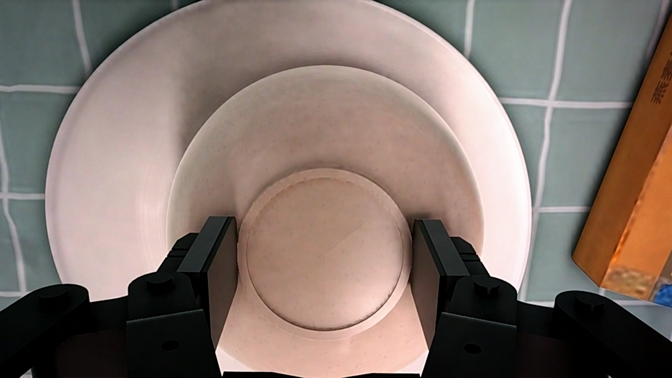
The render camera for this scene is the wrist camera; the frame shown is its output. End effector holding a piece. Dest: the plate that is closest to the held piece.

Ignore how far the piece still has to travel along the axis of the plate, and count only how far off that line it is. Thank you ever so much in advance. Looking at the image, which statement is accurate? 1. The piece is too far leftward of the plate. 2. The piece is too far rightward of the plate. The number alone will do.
2
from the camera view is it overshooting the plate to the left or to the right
to the right
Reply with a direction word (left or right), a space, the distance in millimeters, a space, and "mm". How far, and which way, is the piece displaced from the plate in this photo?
right 12.7 mm
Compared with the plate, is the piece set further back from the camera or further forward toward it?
Further forward
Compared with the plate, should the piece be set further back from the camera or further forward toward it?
Further back
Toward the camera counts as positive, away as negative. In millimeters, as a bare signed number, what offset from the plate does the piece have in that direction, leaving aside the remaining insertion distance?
17.9
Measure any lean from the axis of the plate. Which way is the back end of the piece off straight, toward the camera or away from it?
Toward the camera, by 12°.
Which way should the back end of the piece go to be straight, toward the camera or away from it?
Away from the camera, by 12°.
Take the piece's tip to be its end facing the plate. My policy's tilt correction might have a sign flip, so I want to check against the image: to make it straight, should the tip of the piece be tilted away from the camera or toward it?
The tip should be tilted toward the camera.
